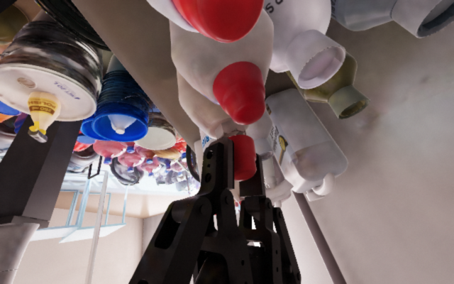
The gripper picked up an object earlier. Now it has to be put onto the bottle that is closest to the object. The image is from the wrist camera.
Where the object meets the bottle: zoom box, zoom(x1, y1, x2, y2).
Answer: zoom(180, 120, 280, 220)
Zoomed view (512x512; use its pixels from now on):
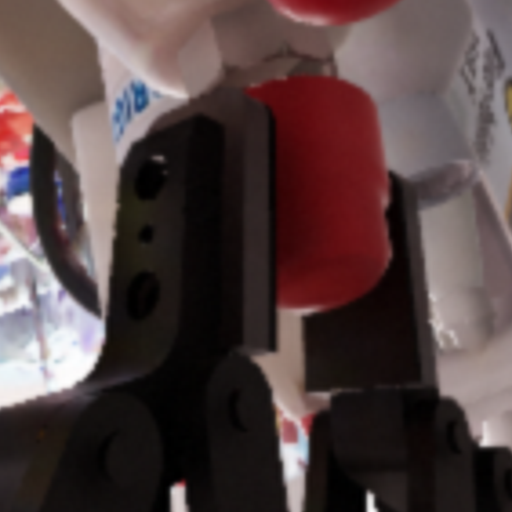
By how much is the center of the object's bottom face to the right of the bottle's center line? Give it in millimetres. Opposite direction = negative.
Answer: 0.2
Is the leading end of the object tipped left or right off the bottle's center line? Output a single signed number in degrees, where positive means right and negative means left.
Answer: -1.7
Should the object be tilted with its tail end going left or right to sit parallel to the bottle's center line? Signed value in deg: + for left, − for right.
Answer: 1.7
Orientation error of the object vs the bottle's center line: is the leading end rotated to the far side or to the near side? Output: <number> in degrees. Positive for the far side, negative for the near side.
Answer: 8.8
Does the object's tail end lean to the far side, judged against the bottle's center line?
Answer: No
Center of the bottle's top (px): (266, 99)
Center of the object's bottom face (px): (280, 142)
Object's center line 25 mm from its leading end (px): (322, 266)
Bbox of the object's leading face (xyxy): [181, 70, 376, 201]
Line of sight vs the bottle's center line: 59.2°
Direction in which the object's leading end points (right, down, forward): [-0.23, -0.74, 0.63]
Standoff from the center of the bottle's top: 9.1 mm
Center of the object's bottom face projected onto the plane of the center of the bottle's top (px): (267, 99)
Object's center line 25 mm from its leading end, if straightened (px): (321, 277)
